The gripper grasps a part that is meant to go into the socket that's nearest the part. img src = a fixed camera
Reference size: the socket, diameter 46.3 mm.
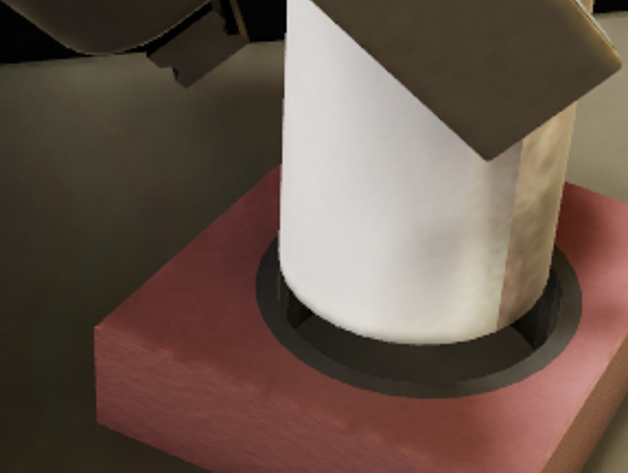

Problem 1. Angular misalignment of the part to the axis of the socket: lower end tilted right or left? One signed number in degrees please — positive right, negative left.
0.3
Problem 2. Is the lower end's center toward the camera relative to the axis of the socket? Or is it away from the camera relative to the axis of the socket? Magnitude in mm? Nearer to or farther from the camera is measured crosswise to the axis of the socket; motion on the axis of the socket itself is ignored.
5.5 mm away
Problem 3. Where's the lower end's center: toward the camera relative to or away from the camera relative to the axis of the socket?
Away
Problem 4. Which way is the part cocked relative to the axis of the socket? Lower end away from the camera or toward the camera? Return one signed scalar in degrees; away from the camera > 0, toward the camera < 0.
-0.2
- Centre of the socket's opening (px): [421, 286]
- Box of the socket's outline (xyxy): [277, 202, 562, 382]
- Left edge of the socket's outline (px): [277, 272]
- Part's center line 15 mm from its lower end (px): [422, 187]
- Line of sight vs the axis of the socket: 51.1°
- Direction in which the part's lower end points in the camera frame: [-0.15, 0.84, 0.52]
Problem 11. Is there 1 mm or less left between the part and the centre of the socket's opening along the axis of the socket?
Yes
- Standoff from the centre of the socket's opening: 0.8 mm
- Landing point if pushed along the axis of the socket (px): [415, 264]
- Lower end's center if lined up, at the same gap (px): [422, 282]
